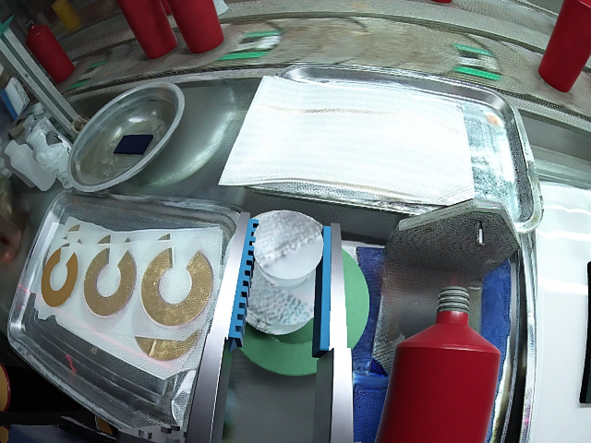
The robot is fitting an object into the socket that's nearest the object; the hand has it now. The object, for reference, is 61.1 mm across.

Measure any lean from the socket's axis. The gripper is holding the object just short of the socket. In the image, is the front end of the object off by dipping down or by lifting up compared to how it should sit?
up

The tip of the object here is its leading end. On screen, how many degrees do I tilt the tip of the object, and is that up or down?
3°, down

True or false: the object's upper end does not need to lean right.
true

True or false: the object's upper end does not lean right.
false

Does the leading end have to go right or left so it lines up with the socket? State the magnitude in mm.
Right, 10 mm

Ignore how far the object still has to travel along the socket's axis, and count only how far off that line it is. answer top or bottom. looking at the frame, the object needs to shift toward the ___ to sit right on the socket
bottom

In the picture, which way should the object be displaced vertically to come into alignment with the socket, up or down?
Down

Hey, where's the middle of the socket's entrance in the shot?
[294, 301]

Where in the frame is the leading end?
[277, 292]

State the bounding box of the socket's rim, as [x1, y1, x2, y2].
[252, 261, 337, 344]

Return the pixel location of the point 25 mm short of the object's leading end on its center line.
[278, 286]

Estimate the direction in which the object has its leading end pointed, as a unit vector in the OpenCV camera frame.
[-0.09, 0.39, 0.91]

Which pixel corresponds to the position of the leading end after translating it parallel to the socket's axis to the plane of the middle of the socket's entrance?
[281, 296]
